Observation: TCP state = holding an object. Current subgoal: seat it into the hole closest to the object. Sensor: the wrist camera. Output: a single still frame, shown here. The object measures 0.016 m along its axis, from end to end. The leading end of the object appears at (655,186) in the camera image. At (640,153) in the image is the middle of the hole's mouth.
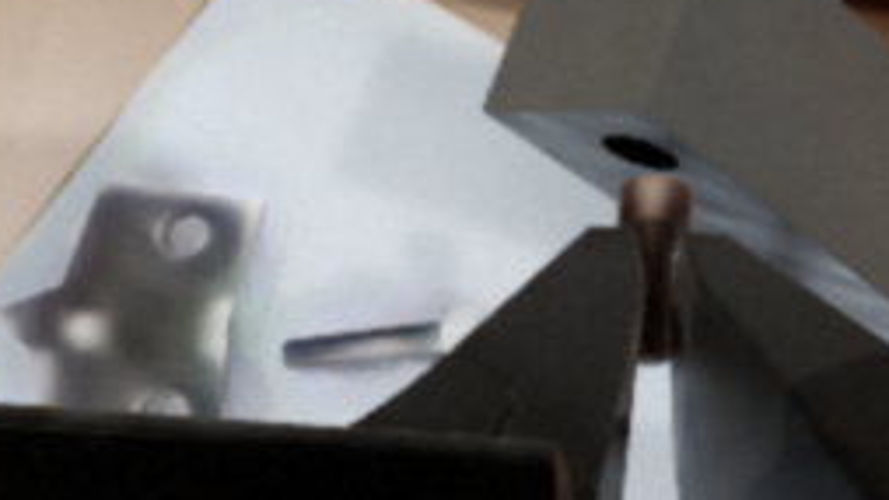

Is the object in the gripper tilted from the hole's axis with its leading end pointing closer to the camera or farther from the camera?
farther
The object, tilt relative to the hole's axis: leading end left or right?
left
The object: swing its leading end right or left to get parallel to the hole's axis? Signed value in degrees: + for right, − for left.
15
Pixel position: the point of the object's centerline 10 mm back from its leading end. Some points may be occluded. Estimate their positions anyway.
(650,291)
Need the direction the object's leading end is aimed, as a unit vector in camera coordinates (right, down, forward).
[0.09, -0.91, 0.40]
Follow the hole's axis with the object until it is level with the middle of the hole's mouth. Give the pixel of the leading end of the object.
(664,160)
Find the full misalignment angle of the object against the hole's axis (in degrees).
16
